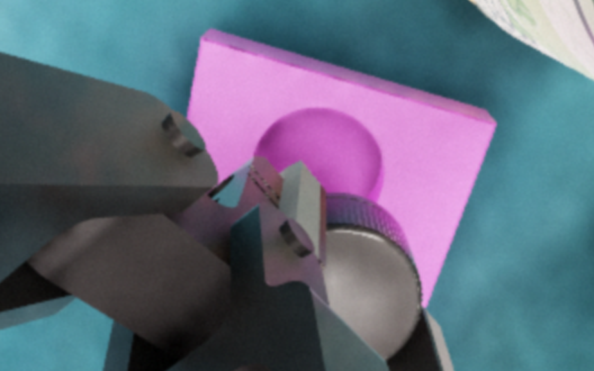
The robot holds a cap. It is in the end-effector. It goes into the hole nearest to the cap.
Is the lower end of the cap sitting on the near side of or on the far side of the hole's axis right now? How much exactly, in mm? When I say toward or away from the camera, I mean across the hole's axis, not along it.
far side, 6 mm
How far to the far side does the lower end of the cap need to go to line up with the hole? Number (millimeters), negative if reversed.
-6
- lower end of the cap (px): (335, 265)
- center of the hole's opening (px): (318, 174)
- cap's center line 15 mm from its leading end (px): (338, 300)
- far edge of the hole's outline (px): (318, 235)
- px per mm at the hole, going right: 4.3
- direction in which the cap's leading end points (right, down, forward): [-0.07, -0.45, 0.89]
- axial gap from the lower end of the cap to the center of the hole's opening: 36 mm
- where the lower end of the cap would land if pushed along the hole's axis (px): (333, 199)
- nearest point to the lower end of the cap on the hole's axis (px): (316, 235)
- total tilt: 3°
